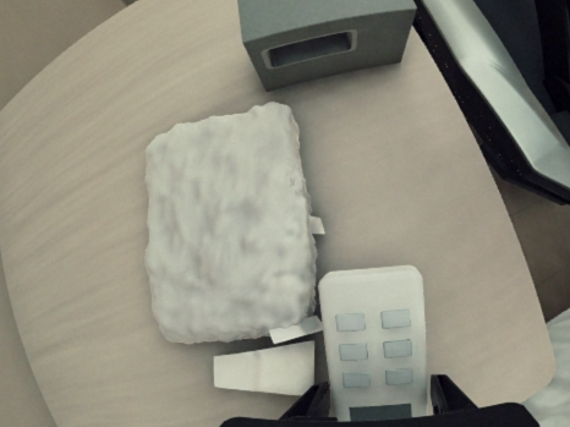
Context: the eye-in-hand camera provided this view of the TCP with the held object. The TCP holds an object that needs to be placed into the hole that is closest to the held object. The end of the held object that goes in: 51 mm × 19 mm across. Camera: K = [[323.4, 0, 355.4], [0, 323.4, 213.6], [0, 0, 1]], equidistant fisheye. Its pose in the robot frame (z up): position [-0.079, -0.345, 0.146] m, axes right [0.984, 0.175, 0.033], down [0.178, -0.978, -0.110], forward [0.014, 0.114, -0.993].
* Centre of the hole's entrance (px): (310, 49)
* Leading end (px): (369, 270)
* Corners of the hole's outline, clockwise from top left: (265, 50), (352, 30), (351, 49), (272, 68)
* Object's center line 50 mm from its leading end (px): (377, 361)
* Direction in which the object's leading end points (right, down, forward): [-0.09, -1.00, 0.02]
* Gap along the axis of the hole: 135.6 mm
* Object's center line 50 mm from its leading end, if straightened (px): (393, 361)
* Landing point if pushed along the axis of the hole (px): (309, 43)
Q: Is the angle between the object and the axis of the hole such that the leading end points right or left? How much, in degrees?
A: Right, 10 degrees
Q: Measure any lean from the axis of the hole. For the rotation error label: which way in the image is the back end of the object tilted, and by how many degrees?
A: Left, 10°
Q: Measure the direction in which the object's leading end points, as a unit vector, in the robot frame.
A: [-0.26, 0.96, 0.08]
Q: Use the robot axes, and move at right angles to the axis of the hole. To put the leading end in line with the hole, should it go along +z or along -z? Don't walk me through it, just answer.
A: -z
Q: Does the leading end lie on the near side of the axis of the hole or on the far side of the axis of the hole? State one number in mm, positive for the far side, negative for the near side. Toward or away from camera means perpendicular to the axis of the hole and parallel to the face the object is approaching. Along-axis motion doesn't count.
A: -6.3
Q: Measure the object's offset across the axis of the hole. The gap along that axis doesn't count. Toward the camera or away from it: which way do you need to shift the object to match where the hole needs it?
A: Away
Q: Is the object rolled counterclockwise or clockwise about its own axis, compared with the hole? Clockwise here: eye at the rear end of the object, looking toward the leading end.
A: Counterclockwise
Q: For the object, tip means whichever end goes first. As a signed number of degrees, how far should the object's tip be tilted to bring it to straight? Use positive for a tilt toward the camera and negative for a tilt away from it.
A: -4°
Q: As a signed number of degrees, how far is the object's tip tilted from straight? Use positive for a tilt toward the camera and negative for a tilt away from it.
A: +4°
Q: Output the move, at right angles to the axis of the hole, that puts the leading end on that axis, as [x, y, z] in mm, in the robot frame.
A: [-0.1, 0.0, -6.3]
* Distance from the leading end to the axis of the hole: 6.3 mm
